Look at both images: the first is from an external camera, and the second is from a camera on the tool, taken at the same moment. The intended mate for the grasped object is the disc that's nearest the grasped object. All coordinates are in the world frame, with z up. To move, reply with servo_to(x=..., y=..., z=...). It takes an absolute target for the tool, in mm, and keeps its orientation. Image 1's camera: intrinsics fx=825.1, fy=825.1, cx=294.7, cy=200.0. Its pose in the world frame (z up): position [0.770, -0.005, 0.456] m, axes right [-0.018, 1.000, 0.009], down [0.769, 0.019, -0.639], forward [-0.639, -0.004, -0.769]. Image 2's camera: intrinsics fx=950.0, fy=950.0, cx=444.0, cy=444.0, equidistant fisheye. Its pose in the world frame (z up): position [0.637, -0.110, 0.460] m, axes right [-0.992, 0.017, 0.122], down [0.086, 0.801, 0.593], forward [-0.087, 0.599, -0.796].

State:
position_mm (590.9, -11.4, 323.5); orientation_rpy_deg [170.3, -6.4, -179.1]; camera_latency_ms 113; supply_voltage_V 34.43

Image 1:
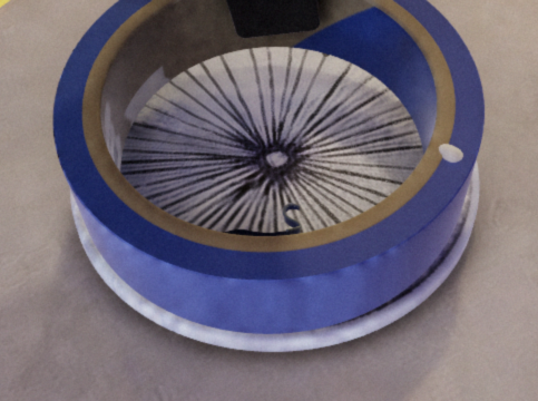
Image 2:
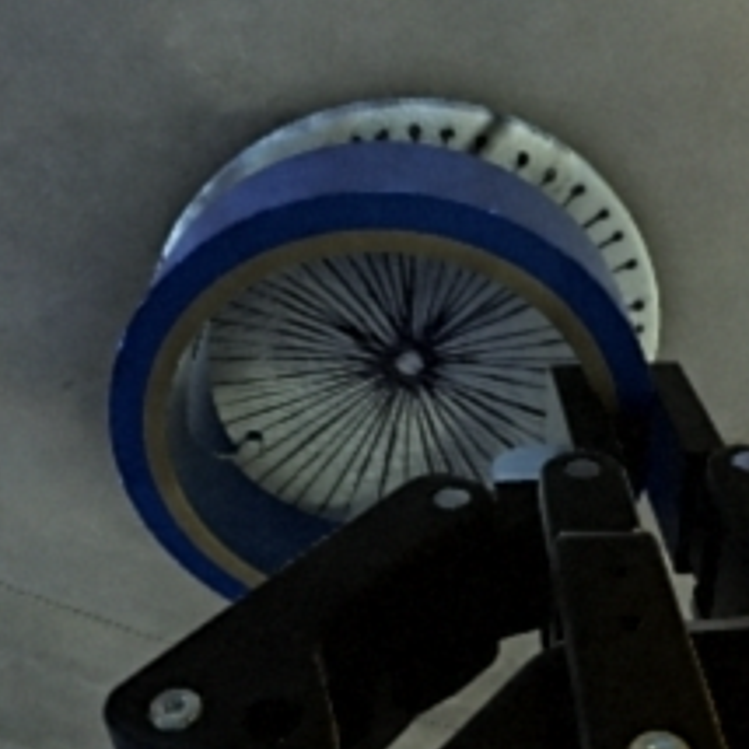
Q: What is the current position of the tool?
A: (590.9, -11.4, 323.5)

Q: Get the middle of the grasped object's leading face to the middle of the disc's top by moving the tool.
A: servo_to(x=586.1, y=-10.8, z=316.9)
